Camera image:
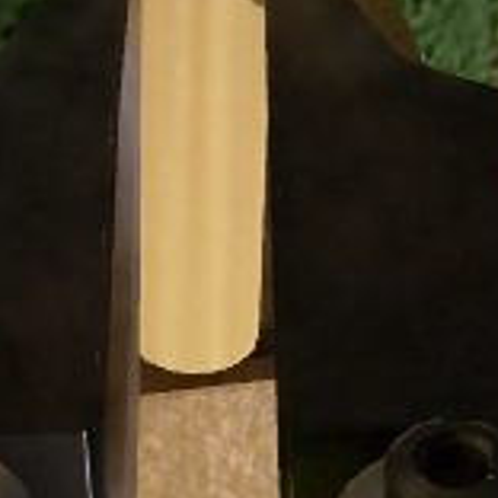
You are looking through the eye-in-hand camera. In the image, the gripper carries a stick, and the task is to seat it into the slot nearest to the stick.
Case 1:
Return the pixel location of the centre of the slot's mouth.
(226, 347)

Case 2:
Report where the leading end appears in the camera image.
(191, 367)

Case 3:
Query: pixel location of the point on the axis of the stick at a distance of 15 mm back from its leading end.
(195, 199)

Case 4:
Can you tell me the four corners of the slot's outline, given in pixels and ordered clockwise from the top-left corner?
(151, 342), (295, 325), (303, 352), (156, 369)

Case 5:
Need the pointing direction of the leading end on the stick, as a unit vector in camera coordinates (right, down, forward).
[0.00, 0.87, 0.49]

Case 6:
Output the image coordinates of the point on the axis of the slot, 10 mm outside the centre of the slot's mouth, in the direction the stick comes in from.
(219, 238)

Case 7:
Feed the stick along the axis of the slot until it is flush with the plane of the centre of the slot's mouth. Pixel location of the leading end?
(193, 388)

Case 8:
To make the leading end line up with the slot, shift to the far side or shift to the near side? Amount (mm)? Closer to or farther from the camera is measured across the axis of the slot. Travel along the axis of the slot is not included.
4.7 mm to the far side

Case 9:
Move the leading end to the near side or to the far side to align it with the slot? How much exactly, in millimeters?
4.7 mm to the far side

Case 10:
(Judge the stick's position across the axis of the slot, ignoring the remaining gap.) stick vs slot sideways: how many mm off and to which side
2.7 mm, left

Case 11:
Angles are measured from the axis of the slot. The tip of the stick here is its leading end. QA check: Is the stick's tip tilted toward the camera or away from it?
The tip is tilted 2° away from the camera.

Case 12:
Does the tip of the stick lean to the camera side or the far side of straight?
It leans to the far side, by 2°.

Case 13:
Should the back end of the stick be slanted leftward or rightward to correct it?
It should be slanted leftward.

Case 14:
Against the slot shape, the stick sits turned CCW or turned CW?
CW

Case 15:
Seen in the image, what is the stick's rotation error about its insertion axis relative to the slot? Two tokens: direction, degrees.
clockwise 9
